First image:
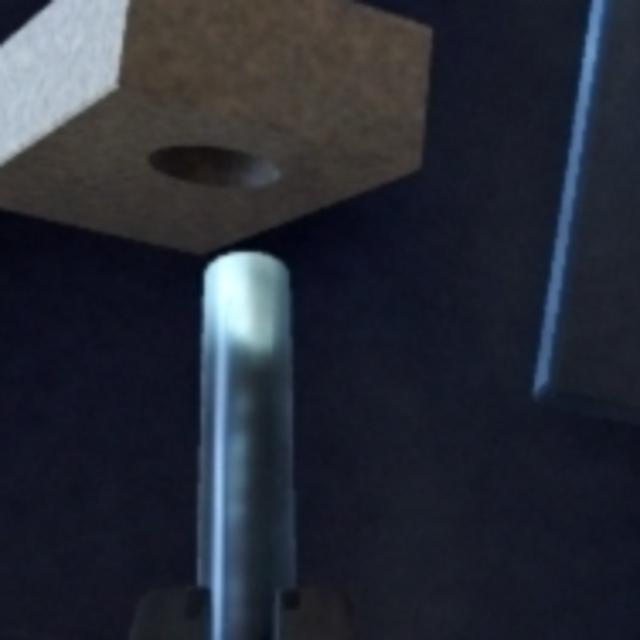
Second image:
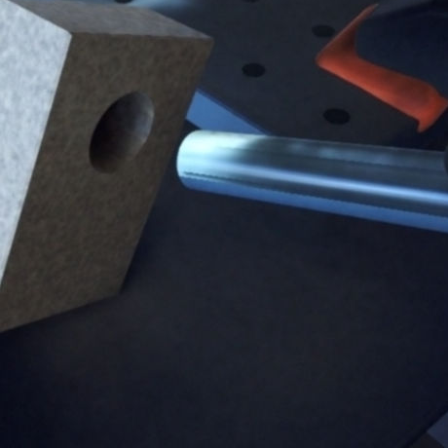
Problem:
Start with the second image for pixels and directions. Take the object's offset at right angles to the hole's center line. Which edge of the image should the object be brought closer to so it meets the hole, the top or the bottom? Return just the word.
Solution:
bottom
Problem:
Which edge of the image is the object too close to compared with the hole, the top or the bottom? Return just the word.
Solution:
top
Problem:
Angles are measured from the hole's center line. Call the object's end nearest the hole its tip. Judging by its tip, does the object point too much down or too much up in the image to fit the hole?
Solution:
down
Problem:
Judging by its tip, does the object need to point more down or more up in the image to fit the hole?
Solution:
up
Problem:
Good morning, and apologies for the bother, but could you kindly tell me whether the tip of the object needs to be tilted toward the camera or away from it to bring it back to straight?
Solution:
Toward
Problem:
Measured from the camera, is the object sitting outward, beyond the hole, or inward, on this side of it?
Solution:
Outward
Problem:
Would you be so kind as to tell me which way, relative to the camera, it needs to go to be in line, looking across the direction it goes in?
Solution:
Toward the camera
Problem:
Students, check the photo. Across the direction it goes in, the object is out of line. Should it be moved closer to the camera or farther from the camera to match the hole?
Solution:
Closer
